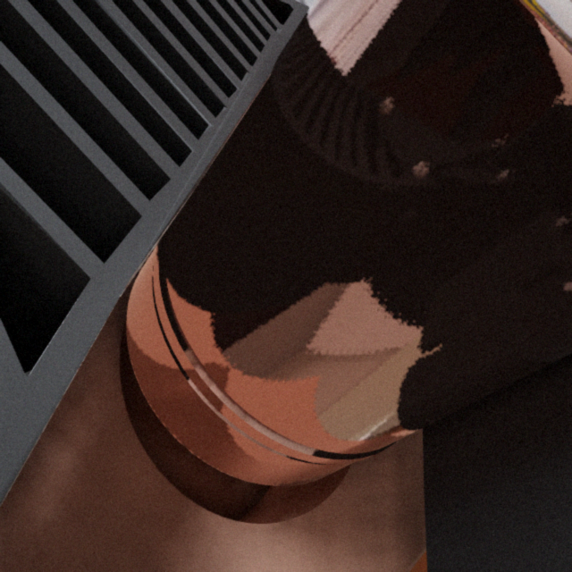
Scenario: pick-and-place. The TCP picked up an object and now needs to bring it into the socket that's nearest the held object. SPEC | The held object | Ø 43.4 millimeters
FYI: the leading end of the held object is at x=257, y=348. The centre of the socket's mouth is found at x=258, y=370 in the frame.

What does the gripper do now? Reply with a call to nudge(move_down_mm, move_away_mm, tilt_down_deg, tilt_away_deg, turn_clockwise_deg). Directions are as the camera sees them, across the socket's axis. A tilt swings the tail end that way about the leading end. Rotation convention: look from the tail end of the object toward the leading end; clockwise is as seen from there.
nudge(3.0, 0.2, 7, -4, 0)
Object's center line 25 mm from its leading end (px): x=358, y=256
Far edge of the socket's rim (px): x=338, y=321
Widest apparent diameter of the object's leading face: 277 px
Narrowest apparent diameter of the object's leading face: 208 px
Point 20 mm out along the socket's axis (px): x=338, y=324
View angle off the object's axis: 42.8°
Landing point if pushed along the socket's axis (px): x=248, y=354
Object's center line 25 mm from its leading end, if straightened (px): x=366, y=280
